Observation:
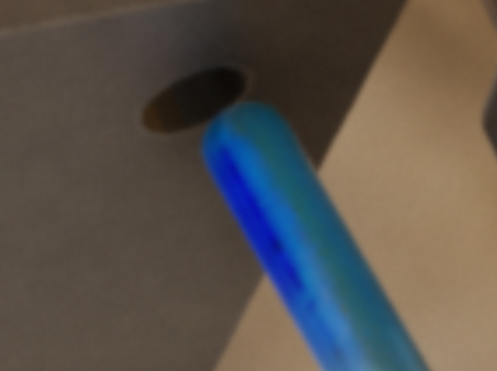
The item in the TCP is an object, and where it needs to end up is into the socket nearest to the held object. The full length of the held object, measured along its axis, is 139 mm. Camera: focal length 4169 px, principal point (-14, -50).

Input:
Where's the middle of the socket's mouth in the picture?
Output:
(194, 100)

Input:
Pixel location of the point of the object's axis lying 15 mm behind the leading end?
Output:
(297, 232)

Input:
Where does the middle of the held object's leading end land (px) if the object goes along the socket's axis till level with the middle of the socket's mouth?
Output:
(221, 93)

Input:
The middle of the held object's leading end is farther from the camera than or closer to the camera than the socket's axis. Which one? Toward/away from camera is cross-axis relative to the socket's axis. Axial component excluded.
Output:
farther

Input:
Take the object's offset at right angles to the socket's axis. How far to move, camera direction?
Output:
1.2 mm toward the camera.

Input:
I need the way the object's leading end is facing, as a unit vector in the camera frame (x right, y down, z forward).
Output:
[-0.37, -0.69, 0.62]

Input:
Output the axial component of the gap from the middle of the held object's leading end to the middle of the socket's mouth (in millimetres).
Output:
3.4

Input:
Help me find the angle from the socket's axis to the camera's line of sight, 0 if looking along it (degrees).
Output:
62.9

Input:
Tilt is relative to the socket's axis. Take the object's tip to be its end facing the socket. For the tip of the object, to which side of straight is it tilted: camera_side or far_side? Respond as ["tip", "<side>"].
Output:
["tip", "far_side"]

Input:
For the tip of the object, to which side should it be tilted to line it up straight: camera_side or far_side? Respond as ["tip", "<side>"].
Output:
["tip", "camera_side"]

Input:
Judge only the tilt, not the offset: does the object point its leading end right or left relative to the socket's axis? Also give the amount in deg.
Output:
2.9° left

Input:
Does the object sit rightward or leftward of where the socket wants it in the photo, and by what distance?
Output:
Rightward, 2.7 mm

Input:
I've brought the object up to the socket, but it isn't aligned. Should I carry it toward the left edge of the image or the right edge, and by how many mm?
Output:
The left edge, 2.7 mm

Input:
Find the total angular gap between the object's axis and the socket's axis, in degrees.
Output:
8.5
